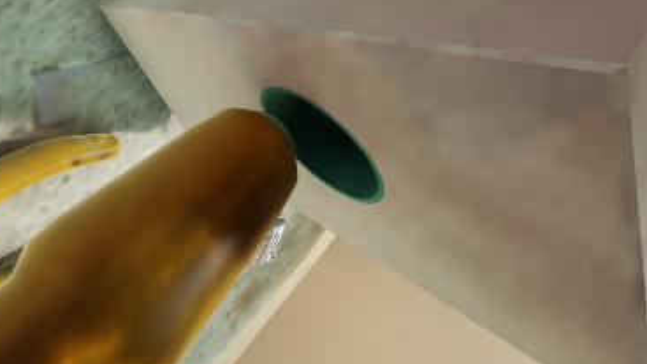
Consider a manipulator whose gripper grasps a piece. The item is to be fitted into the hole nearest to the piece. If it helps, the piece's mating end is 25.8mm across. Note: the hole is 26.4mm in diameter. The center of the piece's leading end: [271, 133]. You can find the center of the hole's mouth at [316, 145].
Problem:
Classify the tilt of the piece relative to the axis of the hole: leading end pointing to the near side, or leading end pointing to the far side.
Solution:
far side
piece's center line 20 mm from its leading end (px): [196, 208]
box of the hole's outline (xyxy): [264, 91, 378, 199]
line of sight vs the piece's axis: 59°
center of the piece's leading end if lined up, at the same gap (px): [300, 163]
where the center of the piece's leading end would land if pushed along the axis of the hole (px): [288, 117]
